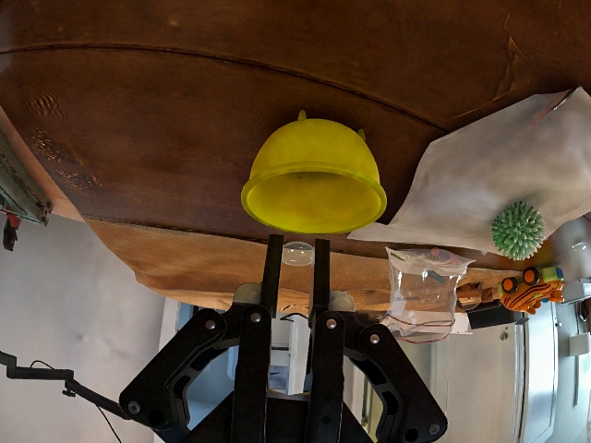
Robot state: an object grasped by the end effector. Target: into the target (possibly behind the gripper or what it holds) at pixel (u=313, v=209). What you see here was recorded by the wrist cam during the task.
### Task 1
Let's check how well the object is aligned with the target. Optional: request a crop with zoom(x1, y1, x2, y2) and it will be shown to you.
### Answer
zoom(190, 80, 450, 340)
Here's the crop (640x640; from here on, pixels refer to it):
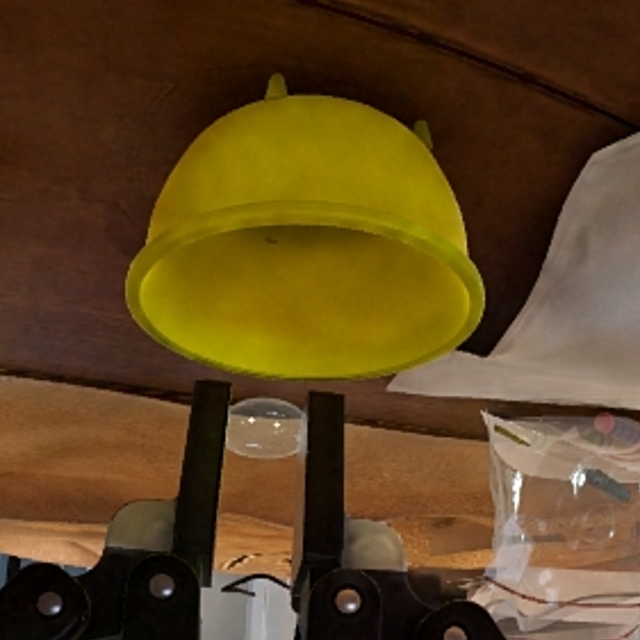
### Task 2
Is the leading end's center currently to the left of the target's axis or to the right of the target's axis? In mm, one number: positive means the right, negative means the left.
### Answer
-6
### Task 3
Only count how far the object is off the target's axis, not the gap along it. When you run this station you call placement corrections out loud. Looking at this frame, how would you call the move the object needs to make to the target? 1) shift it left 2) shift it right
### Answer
2
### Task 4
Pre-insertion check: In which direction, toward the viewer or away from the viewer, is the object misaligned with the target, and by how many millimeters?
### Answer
Away from the viewer, 34 mm
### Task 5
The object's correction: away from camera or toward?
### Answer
Toward the camera.
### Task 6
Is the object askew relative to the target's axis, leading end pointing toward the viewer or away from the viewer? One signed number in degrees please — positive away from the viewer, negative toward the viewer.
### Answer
10
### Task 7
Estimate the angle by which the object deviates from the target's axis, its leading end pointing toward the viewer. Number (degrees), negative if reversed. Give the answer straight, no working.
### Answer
-10
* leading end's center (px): (265, 406)
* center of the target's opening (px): (304, 318)
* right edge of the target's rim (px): (465, 326)
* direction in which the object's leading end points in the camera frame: [0.04, -0.83, 0.56]
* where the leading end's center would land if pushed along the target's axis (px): (266, 389)
